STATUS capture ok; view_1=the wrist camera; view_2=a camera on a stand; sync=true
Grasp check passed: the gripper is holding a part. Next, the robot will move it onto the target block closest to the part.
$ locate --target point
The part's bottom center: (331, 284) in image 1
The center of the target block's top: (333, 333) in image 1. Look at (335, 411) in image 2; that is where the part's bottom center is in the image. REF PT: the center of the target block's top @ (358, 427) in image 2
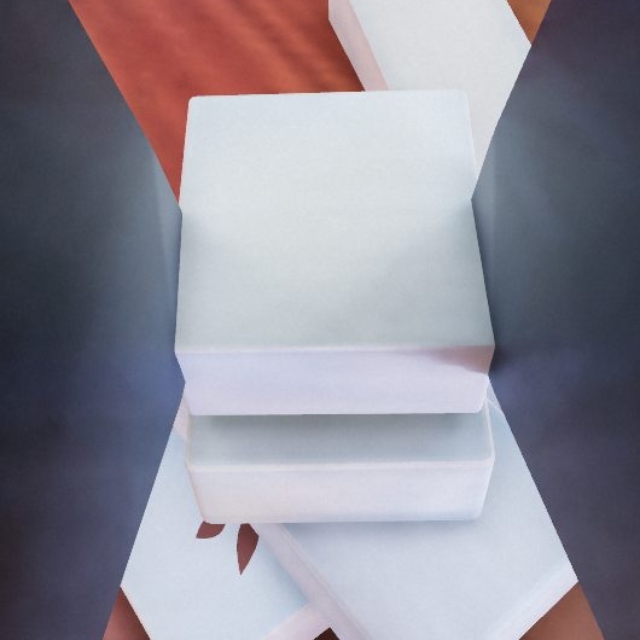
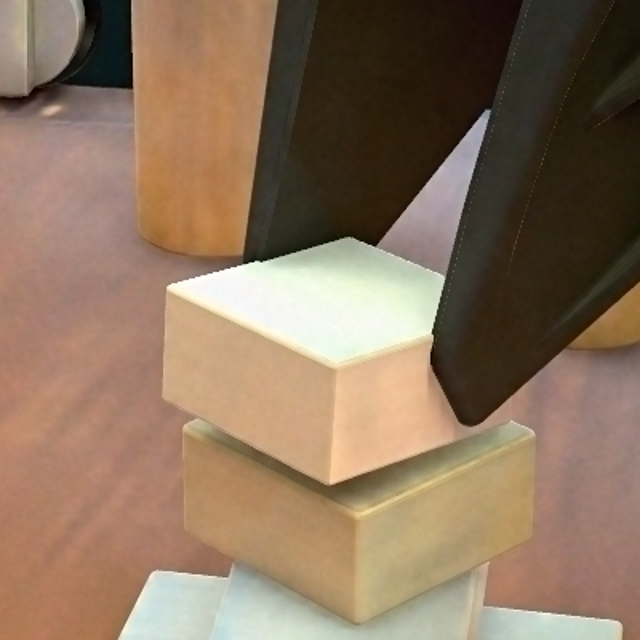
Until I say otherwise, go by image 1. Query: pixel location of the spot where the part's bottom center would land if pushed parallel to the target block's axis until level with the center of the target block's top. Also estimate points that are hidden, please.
(331, 302)

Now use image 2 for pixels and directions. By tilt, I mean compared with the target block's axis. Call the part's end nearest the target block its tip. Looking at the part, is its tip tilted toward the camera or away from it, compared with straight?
toward

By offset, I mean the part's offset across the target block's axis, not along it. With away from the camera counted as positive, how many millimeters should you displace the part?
3 mm

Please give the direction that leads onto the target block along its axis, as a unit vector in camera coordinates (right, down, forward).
[0.03, 0.92, 0.39]

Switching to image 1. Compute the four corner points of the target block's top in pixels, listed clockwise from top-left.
(198, 227), (460, 216), (500, 464), (182, 472)

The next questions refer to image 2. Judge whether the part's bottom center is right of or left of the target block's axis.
Left

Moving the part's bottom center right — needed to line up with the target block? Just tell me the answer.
Yes

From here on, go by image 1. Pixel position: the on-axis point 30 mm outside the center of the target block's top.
(327, 144)

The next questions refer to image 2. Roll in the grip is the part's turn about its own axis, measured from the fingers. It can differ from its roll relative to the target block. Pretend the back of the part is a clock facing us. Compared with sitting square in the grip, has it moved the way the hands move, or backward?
It has moved the way the hands move, 1.8°.

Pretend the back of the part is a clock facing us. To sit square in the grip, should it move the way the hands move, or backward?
It should move backward, 1.8°.

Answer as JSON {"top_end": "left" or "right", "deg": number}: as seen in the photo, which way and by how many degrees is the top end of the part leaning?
{"top_end": "right", "deg": 3.2}

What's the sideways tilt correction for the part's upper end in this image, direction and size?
Left, 3.2°

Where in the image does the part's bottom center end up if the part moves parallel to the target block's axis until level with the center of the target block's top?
(335, 438)

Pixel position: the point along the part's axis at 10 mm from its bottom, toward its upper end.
(340, 332)

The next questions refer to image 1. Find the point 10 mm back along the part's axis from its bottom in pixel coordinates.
(329, 233)

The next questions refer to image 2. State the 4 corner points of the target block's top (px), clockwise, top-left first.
(176, 424), (356, 348), (542, 429), (360, 516)

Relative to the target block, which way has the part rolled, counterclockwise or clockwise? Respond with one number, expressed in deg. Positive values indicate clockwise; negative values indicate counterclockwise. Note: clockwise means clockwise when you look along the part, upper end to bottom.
1.4

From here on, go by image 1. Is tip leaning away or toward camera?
away

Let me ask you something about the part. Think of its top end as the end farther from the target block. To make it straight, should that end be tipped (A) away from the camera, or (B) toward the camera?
A
